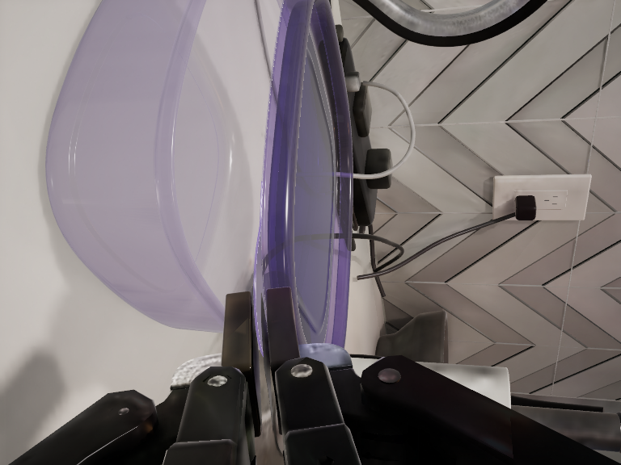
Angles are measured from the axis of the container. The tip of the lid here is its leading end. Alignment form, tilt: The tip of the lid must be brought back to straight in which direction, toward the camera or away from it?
The tip must be brought back 5° away from the camera.
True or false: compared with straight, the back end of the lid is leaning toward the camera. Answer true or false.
false
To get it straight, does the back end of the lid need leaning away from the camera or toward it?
Toward the camera
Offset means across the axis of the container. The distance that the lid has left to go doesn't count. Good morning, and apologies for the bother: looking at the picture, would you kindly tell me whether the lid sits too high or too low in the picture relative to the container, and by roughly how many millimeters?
Too low, by 21 mm
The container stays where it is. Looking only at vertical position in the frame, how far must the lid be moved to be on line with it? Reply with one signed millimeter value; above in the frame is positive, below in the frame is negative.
+21 mm
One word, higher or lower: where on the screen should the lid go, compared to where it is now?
higher
